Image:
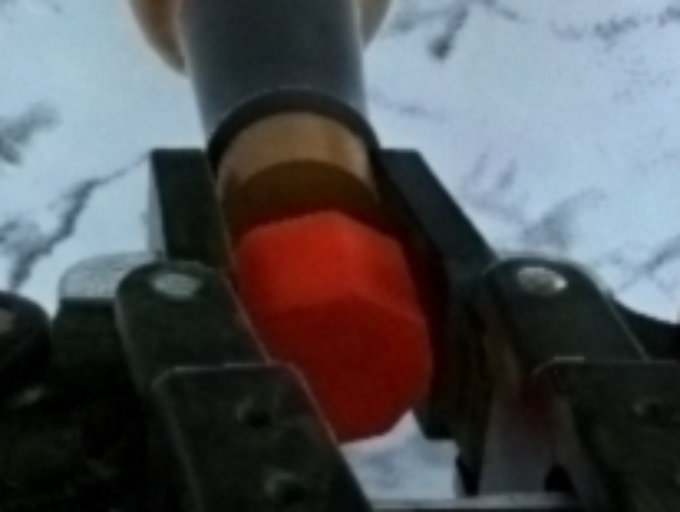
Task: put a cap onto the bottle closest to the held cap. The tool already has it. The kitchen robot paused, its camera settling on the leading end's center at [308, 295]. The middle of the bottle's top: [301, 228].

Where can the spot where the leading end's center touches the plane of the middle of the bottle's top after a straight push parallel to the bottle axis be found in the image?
[301, 244]
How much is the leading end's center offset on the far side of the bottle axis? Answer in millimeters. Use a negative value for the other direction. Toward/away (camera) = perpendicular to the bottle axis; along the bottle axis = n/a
2.3
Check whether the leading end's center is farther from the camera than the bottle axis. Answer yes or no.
Yes
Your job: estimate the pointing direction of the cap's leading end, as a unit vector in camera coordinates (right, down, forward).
[-0.07, -0.54, 0.84]
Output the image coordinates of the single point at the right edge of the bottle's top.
[383, 218]
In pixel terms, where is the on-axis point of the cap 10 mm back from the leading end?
[324, 350]
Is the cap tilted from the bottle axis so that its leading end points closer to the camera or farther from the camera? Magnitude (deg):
3.3° closer
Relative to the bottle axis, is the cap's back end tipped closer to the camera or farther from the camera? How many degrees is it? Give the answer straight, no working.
3.3° farther
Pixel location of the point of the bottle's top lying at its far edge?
[310, 294]
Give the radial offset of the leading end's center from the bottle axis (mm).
2.3
